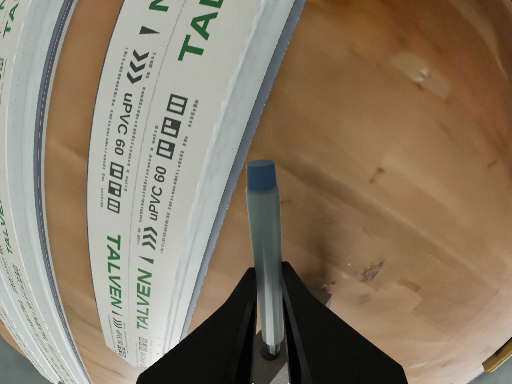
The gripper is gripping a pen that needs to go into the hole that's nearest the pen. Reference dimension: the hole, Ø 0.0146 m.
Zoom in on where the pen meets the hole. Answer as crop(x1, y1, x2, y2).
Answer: crop(230, 280, 330, 380)
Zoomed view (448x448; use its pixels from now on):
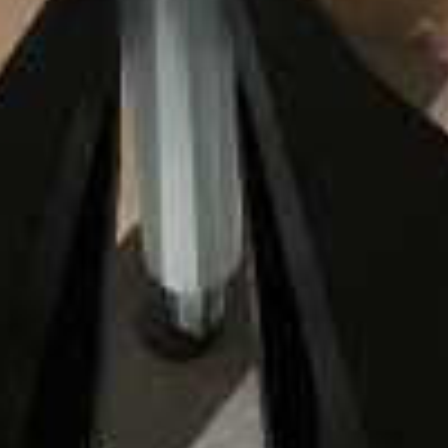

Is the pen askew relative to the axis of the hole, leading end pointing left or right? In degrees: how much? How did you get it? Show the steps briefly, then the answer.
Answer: Leading end at [197, 334]
50 mm back along its center line: [185, 141]
If it were straight, that would be at [187, 149]
The difference has a component of 1.8 px left
At about 8.16 px/mm, that's 1.8 / 8.16 = 0.2 mm
Its tail end leans asin(0.2 / 50) = 0° that way
=> 0°

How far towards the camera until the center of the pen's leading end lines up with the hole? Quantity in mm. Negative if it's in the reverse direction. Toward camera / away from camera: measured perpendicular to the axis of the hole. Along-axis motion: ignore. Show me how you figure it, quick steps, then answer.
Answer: Leading end at [197, 334], hole at [181, 324]
Gap along the axis ≈ 4.7 mm
Pushed straight in, it lands at [198, 347]
Its miss has a component of 24.2 px towards the camera
Scale that way ≈ 5.15 px/mm
Offset = 24.2 / 5.15 = 4.7 mm
=> -4.7

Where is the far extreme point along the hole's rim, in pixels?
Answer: [179, 286]

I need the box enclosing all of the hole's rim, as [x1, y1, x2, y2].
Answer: [134, 286, 228, 362]

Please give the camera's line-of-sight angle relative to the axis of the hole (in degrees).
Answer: 29°

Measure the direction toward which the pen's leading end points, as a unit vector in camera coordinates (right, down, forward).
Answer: [0.08, 0.93, 0.37]
